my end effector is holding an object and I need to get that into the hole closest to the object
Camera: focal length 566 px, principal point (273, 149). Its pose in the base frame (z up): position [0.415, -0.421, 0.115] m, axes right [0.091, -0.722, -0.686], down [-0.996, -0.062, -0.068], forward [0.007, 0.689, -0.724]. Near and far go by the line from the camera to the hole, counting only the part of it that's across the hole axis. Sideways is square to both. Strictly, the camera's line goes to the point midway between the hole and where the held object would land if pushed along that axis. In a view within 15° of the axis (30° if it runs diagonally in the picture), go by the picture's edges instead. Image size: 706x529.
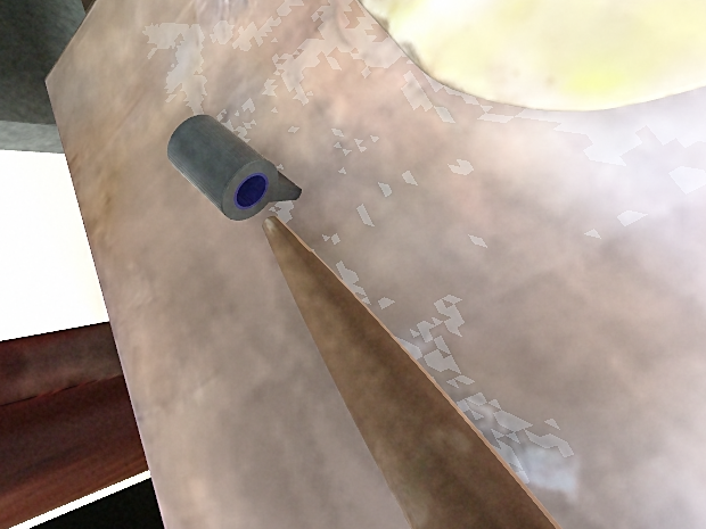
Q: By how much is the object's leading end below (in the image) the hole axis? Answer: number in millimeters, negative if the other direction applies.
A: +3.5
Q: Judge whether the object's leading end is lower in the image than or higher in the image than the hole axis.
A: Lower
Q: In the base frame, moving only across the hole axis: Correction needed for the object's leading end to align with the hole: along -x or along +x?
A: +x
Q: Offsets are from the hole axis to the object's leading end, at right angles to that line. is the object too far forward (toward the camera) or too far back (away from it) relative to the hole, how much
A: too far back, 2.2 mm
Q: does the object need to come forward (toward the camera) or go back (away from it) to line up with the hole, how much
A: forward, 2.2 mm
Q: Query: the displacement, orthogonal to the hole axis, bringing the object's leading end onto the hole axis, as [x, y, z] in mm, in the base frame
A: [3.8, -1.7, 0.3]
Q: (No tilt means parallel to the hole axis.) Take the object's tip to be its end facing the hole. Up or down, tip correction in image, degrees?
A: Down 11°
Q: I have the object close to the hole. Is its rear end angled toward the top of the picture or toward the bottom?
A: Bottom
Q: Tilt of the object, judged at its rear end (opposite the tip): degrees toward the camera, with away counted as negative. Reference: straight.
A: 5°
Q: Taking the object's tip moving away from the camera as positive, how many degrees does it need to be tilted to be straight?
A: -5°
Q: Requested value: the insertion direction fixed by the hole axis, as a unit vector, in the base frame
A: [0.41, 0.91, 0.00]
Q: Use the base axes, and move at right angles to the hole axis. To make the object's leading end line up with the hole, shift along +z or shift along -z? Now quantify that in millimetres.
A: +z, 0.3 mm
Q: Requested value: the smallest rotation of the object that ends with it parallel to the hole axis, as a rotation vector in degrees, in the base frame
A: [9, -4, 7]
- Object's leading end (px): (269, 220)
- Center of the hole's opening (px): (251, 191)
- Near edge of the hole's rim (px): (242, 183)
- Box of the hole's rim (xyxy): [236, 175, 265, 206]
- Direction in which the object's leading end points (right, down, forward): [-0.45, -0.55, 0.70]
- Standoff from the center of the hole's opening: 12.1 mm
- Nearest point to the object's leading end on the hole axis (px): (273, 210)
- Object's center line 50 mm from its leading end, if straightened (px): (381, 320)
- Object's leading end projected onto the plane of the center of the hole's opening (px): (247, 201)
